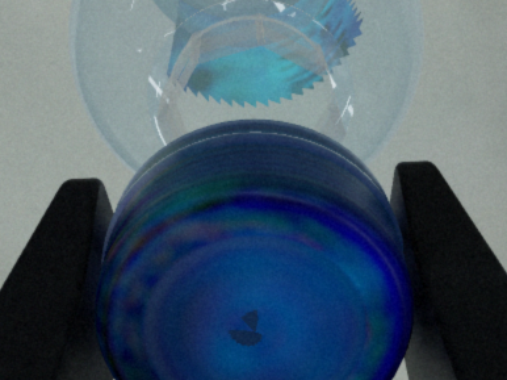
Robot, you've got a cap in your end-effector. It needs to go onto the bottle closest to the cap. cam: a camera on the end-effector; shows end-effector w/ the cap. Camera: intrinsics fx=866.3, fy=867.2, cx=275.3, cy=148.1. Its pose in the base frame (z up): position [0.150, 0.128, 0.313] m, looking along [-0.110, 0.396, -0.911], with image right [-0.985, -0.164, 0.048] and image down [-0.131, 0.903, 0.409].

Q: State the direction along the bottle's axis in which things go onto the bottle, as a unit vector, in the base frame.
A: [0.00, 0.00, -1.00]
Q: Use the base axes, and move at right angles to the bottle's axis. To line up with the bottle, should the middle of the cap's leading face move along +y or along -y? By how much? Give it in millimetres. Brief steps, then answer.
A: Move right ≈ 0.6 mm, along [-0.98, -0.20, 0.00]
Move farther from the camera ≈ -1.9 mm, along [-0.20, 0.98, 0.00]
y: 0.6 × -0.2 + -1.9 × 0.98 = -2.0 mm
Answer: 2.0 mm -y
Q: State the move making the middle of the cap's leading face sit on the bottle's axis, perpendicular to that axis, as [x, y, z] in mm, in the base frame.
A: [-0.2, -1.9, 0.0]
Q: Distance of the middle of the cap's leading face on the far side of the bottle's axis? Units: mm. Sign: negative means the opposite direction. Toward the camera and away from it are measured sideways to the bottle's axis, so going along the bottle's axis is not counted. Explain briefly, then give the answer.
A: Leading end at [254, 248], bottle at [252, 126]
Gap along the axis ≈ 31.3 mm
Pushed straight on, it lands at [248, 138]
Its miss has a component of 11.7 px farther from the camera
Scale that way ≈ 6.31 px/mm
Offset = 11.7 / 6.31 = 1.9 mm
Answer: +1.9
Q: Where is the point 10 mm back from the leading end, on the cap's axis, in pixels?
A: [254, 299]
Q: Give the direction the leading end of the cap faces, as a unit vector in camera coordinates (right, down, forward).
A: [-0.03, -0.41, 0.91]
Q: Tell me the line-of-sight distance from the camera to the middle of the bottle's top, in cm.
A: 12.6 cm
